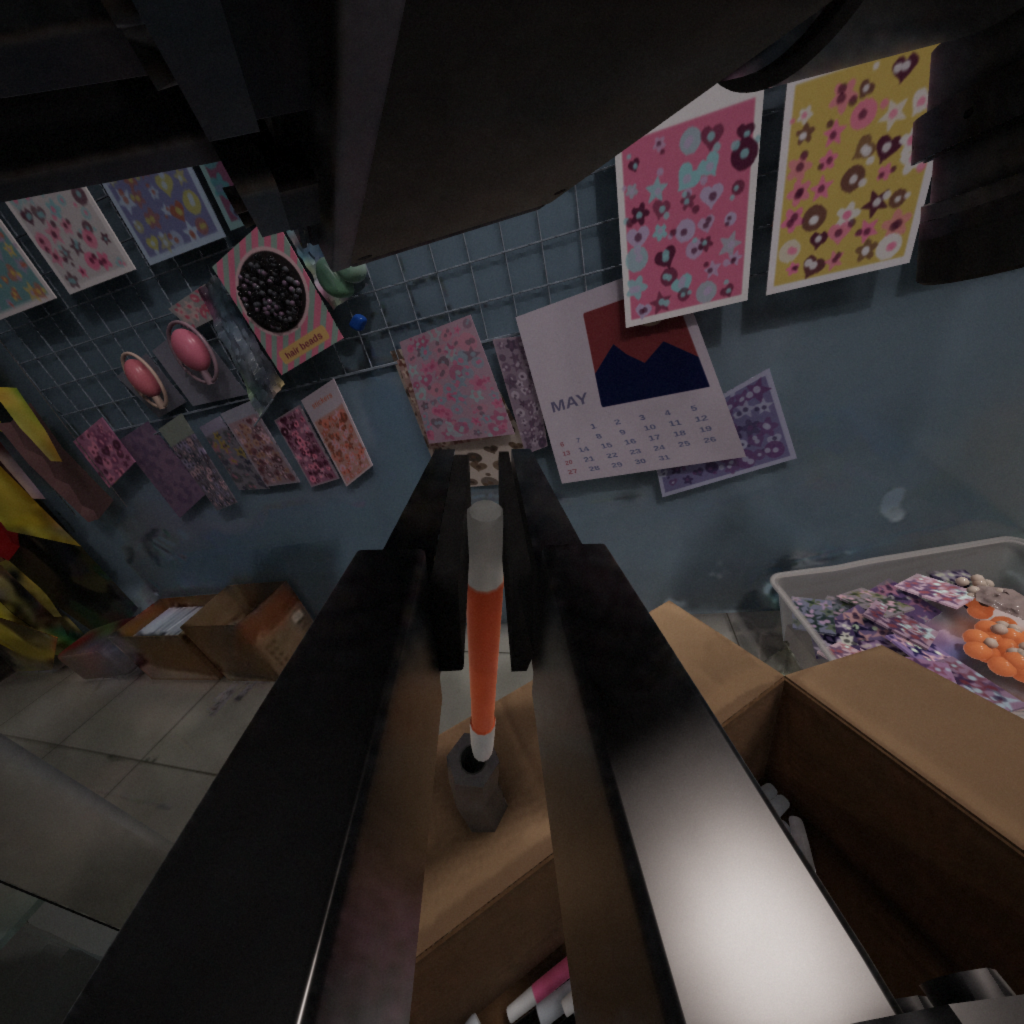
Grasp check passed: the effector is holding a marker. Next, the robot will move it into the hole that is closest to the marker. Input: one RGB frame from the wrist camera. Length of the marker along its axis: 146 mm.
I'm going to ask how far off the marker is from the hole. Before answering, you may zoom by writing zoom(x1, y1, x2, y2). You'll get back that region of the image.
zoom(380, 700, 560, 880)
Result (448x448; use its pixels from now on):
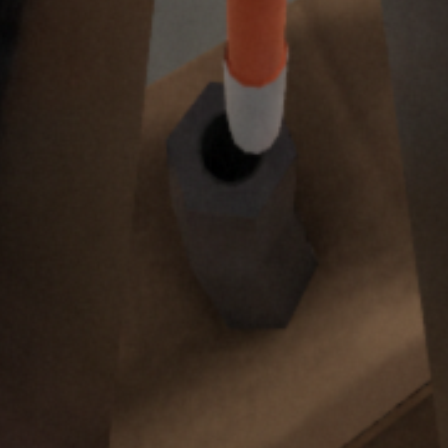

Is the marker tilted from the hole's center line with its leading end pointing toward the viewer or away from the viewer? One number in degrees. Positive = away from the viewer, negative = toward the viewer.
+9

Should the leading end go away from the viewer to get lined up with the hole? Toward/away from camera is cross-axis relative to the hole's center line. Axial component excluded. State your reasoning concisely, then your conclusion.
Leading end at x=255, y=127, hole at x=232, y=145
Gap along the axis ≈ 31.4 mm
Pushed straight in, it lands at x=252, y=199
Its miss has a component of 55.0 px toward the viewer
Scale that way ≈ 5.67 px/mm
Offset = 55.0 / 5.67 = 9.7 mm
So: Yes

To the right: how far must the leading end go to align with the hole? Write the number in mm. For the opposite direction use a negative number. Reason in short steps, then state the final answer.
Leading end at x=255, y=127, hole at x=232, y=145
Gap along the axis ≈ 31.4 mm
Pushed straight in, it lands at x=252, y=199
Its miss has a component of 21.5 px to the right
Scale that way ≈ 4.96 px/mm
Offset = 21.5 / 4.96 = 4.3 mm
So: -4.3

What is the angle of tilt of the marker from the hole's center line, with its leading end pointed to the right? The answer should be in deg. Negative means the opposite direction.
+1

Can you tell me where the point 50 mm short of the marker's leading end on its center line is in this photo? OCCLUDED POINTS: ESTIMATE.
x=256, y=27

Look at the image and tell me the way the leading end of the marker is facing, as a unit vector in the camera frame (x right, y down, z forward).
[-0.06, 0.73, 0.68]
